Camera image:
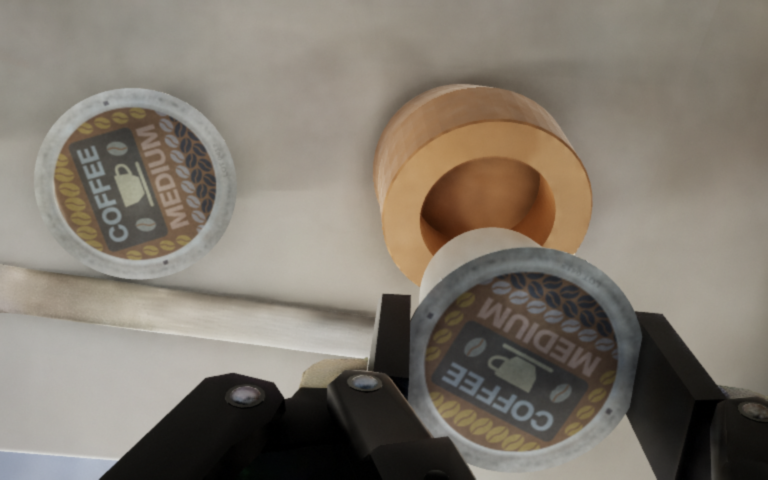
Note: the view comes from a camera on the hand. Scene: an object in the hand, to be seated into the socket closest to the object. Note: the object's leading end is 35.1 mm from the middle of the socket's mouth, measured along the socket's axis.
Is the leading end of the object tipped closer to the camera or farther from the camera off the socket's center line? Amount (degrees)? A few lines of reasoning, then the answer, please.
If it were straight, the object would be seen about 37° from end-on
It's seen about 21° from end-on
Its tail end leans 37 - 21 = 16° closer to the camera, so its leading end points farther from the camera
So: Farther, 16°
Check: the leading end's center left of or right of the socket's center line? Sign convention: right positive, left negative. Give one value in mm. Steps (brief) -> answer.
Leading end at [488, 293], socket at [487, 218]
Gap along the axis ≈ 35.1 mm
Pushed straight in, it lands at [468, 226]
Its miss has a component of 20.3 px left
Scale that way ≈ 3.34 px/mm
Offset = 20.3 / 3.34 = 6.1 mm
So: -6.1
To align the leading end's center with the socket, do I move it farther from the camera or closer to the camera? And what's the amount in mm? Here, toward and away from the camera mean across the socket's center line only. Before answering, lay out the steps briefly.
Leading end at [488, 293], socket at [487, 218]
Gap along the axis ≈ 35.1 mm
Pushed straight in, it lands at [468, 226]
Its miss has a component of 1.6 px farther from the camera
Scale that way ≈ 2.81 px/mm
Offset = 1.6 / 2.81 = 0.6 mm
So: Closer, 0.6 mm
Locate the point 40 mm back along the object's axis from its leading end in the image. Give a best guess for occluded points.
[517, 355]
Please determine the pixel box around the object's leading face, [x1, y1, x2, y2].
[419, 226, 557, 357]
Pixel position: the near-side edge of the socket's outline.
[469, 160]
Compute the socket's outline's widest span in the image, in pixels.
138 px
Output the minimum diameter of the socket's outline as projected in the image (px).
116 px
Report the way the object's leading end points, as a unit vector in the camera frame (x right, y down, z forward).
[-0.02, -0.26, 0.97]
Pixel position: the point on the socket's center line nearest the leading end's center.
[510, 285]
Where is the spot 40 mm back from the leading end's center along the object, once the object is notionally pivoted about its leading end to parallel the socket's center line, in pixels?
[519, 400]
